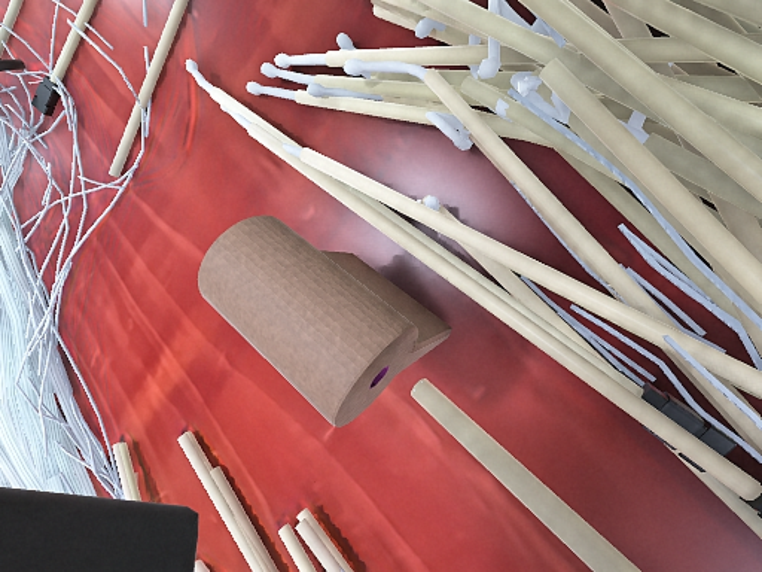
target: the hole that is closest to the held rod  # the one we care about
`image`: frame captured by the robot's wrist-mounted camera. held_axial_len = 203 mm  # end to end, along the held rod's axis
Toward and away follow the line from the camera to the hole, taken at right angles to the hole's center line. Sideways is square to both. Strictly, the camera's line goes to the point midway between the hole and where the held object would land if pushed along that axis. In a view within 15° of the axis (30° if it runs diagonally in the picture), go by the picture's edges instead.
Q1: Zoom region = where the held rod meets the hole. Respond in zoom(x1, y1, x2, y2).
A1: zoom(330, 300, 500, 470)
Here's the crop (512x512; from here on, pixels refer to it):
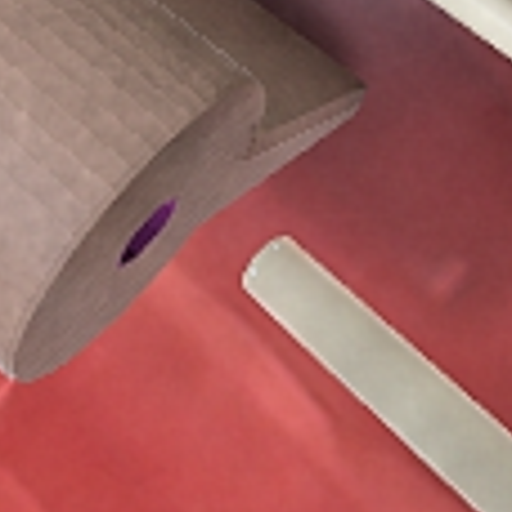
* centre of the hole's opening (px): (147, 232)
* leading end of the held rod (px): (266, 262)
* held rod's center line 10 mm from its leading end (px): (368, 356)
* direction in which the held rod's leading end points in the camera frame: [-0.64, -0.50, 0.58]
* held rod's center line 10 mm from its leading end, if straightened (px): (376, 355)
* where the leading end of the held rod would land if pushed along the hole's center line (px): (178, 189)
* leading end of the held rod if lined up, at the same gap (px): (233, 307)
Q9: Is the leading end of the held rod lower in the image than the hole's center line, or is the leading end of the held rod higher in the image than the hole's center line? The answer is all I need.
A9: higher
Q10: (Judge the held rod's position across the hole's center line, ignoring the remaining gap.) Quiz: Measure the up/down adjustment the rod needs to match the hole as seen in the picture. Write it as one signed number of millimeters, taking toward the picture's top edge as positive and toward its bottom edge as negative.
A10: -4.1 mm
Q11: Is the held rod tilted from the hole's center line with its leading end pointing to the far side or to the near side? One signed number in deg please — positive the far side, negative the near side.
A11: 15
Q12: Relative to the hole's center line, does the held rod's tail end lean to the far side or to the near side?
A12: near side
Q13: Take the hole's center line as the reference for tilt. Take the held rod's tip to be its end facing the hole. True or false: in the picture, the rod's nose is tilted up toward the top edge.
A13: True
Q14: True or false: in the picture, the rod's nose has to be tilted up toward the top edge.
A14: False
